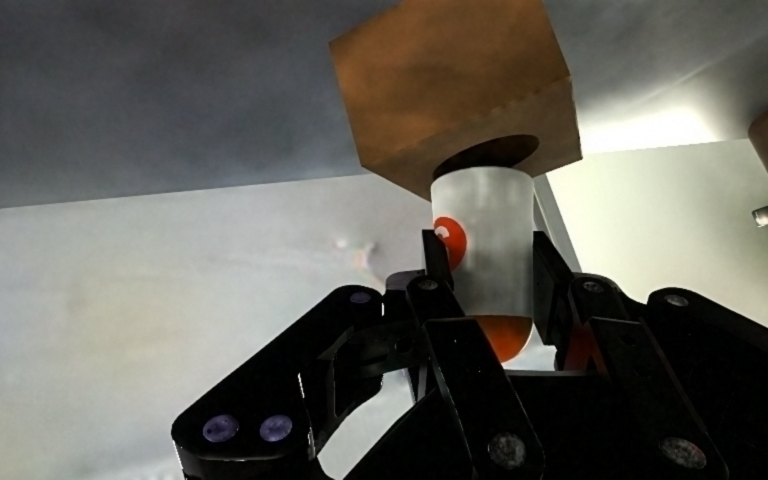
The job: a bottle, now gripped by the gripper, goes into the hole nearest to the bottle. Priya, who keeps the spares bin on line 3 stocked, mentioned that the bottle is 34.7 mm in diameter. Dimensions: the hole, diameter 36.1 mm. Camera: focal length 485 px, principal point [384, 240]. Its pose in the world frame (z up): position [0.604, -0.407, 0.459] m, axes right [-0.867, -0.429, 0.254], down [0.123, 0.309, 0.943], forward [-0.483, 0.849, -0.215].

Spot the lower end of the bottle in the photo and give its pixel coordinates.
[481, 185]
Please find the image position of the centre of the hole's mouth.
[485, 161]
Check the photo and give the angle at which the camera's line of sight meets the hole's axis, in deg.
72°
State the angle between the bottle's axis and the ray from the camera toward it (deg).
69°
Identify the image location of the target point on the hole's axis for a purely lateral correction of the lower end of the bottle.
[489, 175]
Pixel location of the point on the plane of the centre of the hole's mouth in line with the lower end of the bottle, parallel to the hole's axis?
[476, 172]
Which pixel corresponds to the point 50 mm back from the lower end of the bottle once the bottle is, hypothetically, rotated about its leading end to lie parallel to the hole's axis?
[526, 327]
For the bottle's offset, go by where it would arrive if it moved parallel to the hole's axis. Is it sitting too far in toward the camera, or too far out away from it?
Too far out away from it
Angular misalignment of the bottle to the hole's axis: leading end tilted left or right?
right
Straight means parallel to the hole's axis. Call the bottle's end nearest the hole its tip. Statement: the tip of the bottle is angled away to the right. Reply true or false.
true
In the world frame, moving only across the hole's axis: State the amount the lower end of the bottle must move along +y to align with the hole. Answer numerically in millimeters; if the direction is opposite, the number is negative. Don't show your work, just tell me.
-9
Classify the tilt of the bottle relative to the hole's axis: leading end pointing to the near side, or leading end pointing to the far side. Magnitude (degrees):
far side, 6°
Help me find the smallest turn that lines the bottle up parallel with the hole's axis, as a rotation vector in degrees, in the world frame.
[5, -15, 0]
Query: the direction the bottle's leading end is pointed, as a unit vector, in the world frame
[-0.25, -0.09, -0.96]
